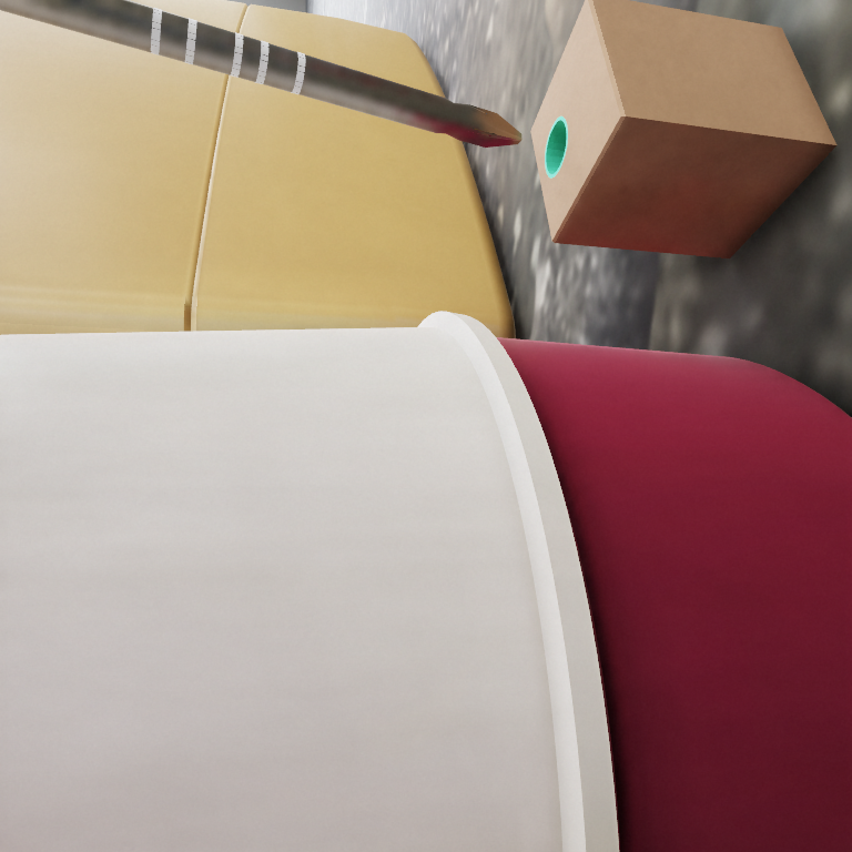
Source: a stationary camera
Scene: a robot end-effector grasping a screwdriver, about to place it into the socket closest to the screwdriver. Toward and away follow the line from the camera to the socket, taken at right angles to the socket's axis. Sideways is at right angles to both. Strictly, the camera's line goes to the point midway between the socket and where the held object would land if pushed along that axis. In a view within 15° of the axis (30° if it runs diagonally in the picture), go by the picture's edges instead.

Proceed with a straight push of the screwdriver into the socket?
Not yet. Tilt the screwdriver's tail end 7 deg toward the bottom of the picture and 10 deg to the far side, pivoting on its leading end. Then guide it straight in.

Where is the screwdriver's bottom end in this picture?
(522, 139)

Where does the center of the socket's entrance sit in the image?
(555, 147)

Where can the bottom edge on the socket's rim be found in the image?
(550, 174)

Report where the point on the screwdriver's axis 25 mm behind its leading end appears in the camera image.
(404, 105)

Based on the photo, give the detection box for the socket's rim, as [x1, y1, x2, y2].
[546, 120, 566, 174]

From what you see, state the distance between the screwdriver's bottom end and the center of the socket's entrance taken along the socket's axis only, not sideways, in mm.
7.0

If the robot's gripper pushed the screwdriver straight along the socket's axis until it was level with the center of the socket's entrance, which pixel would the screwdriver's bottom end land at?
(555, 143)
